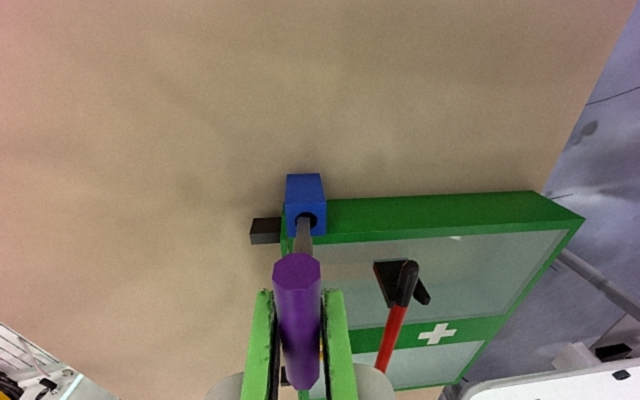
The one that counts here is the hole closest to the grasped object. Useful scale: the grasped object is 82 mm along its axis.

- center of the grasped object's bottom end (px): (303, 220)
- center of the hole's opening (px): (306, 221)
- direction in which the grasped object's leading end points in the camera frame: [-0.05, -0.51, 0.86]
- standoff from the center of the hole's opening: 0.002 m
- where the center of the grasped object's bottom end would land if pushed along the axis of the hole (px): (303, 218)

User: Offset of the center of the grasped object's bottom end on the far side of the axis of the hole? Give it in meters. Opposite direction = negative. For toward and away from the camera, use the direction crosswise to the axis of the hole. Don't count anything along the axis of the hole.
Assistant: -0.003

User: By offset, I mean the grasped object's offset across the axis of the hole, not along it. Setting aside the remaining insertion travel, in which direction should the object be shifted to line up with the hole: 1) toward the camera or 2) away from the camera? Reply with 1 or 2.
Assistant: 2

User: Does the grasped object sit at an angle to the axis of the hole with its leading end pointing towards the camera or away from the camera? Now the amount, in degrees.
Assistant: 1° away

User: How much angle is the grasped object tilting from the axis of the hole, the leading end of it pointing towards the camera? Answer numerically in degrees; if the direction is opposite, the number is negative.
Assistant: -1

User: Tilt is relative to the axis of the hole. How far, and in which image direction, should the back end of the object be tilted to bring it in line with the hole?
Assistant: 3° to the right

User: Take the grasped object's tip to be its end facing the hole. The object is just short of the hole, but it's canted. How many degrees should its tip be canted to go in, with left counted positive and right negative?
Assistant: +3°

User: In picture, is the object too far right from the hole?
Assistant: No

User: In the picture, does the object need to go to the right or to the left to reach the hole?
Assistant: It needs to go to the right.
